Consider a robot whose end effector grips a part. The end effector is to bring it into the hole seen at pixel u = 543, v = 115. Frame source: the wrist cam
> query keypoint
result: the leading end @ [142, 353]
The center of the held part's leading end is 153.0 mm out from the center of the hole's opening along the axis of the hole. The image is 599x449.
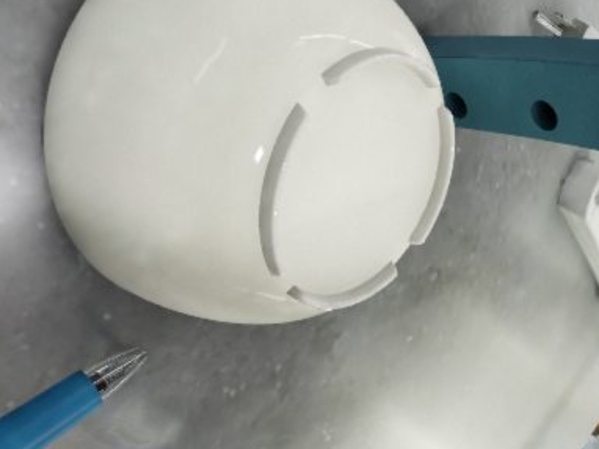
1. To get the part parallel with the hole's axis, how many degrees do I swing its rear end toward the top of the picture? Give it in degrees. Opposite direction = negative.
-1

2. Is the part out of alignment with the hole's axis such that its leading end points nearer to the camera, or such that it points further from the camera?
further

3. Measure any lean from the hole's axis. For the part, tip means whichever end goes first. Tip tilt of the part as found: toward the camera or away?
As found, the tip is tilted 8° away from the camera.

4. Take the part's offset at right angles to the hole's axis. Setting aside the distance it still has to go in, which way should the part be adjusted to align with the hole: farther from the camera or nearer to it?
Farther

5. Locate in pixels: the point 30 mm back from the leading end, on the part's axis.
[34, 425]

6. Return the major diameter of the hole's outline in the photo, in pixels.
34 px

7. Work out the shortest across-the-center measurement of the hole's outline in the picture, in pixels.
23 px

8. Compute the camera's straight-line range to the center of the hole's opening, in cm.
23.0 cm

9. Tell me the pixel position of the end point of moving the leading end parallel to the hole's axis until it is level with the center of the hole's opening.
[521, 77]
